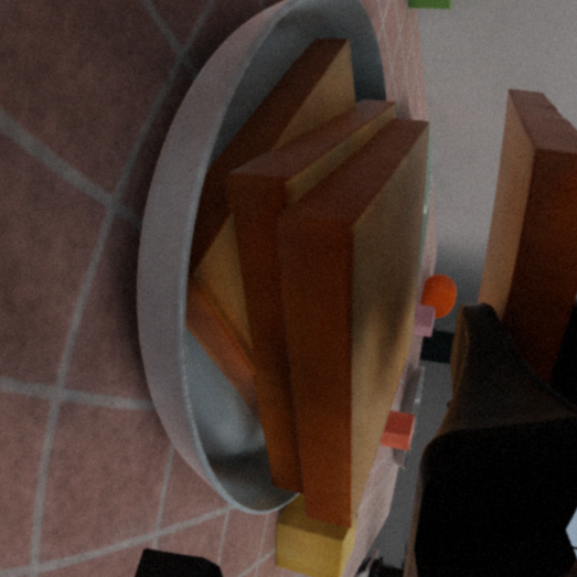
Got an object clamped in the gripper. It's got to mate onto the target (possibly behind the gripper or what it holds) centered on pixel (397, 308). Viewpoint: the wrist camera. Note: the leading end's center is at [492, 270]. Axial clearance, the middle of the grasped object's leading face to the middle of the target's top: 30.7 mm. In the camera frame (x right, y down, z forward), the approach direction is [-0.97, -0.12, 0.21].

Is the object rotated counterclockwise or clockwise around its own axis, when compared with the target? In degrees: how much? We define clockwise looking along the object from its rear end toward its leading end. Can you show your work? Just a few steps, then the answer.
Across its leading end, its midline runs from [467, 389] to [517, 106]
Matched to the target, that would run from [467, 388] to [517, 106]
So it's rolled about 1° clockwise
So: Clockwise, 1 degree
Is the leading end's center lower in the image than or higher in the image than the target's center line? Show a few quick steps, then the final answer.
Leading end at [492, 270], target at [397, 308]
Gap along the axis ≈ 30.7 mm
Pushed straight on, it lands at [404, 259]
Its miss has a component of 49.9 px toward the top of the picture
Scale that way ≈ 2.88 px/mm
Offset = 49.9 / 2.88 = 17.3 mm
So: Higher
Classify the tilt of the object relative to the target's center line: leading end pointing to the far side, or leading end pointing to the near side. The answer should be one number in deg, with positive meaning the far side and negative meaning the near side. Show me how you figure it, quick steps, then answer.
If it were straight, the object would be seen about 93° from end-on
It's seen about 94° from end-on
Its rear end leans 94 - 93 = 1° to the far side, so its leading end points to the near side
So: -1
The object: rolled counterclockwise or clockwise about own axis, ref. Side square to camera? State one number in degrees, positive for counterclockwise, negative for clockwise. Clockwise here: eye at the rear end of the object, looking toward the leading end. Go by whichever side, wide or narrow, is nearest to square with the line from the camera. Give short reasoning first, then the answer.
Across its leading end, its midline runs from [467, 389] to [517, 106]
Square to the camera, that would run from [465, 425] to [510, 113]
So it's rolled about 28° counterclockwise
So: 28
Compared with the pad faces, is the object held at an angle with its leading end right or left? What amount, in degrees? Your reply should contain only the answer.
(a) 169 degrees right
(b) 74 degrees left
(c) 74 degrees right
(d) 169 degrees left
b
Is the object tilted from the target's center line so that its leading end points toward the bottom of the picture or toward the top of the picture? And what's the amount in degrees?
Up, 1 degree
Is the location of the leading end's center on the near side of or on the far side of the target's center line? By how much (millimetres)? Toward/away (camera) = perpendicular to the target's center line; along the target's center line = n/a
Unclear from this view: probably between 4.0 mm to the near side and 7.0 mm to the far side. I'd look again from closer, or from another side.
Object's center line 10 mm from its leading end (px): [520, 274]
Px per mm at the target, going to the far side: 0.4
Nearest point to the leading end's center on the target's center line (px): [485, 320]
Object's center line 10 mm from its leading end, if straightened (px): [520, 274]
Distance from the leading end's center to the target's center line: 17.4 mm
